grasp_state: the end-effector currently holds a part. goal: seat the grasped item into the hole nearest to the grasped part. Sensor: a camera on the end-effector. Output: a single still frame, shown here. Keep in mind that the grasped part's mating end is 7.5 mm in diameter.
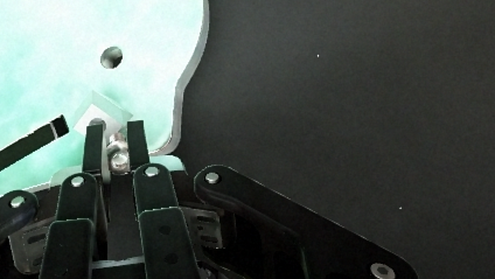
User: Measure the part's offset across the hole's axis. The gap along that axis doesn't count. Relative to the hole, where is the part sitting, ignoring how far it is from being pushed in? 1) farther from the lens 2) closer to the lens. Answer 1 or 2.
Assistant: 1
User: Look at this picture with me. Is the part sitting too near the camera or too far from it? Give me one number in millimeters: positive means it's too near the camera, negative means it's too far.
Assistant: -7 mm
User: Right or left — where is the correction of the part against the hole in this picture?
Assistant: Left
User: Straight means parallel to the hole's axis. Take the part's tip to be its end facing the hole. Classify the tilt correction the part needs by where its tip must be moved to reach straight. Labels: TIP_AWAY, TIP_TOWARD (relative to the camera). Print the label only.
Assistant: TIP_TOWARD
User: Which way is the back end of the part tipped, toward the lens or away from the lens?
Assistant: Toward the lens
